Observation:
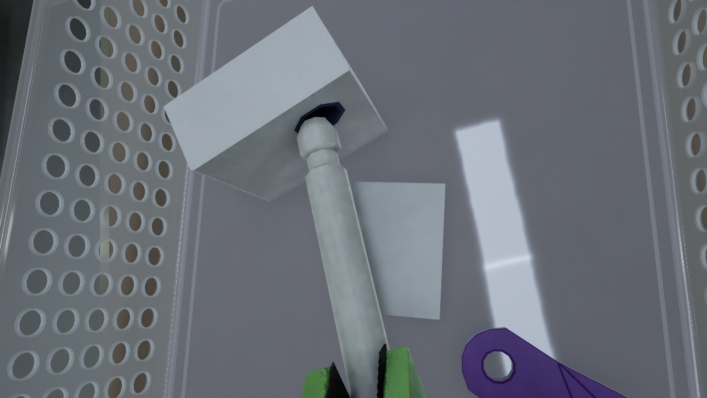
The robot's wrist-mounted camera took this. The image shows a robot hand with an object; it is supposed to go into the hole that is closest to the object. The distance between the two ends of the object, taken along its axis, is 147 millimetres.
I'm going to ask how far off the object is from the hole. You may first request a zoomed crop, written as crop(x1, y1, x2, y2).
crop(230, 20, 410, 200)
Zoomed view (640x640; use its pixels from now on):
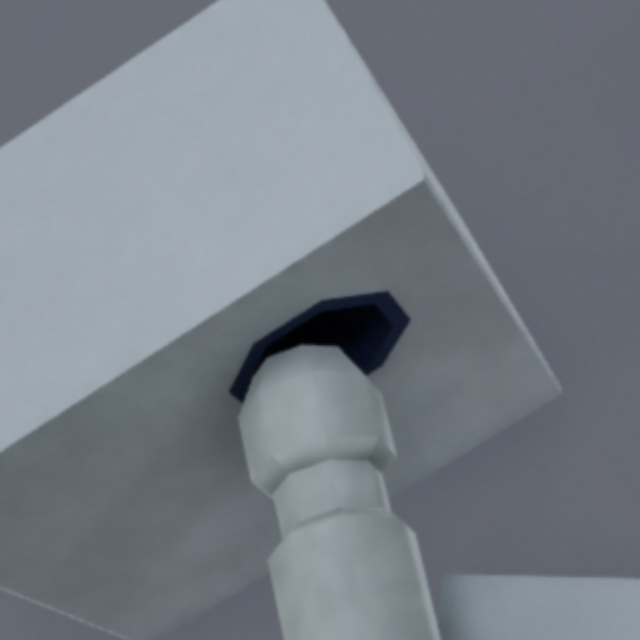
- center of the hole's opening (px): [320, 355]
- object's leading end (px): [301, 367]
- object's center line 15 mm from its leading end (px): [335, 518]
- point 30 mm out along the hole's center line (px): [470, 631]
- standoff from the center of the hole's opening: 2 mm
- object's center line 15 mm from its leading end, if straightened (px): [375, 504]
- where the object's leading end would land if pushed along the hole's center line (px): [293, 350]
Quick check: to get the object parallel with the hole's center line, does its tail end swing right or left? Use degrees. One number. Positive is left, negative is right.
-14
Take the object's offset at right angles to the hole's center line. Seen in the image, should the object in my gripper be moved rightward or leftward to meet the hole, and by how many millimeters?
Rightward, 2 mm
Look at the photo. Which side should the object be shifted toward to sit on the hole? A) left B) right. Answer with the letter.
B
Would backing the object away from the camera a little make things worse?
No
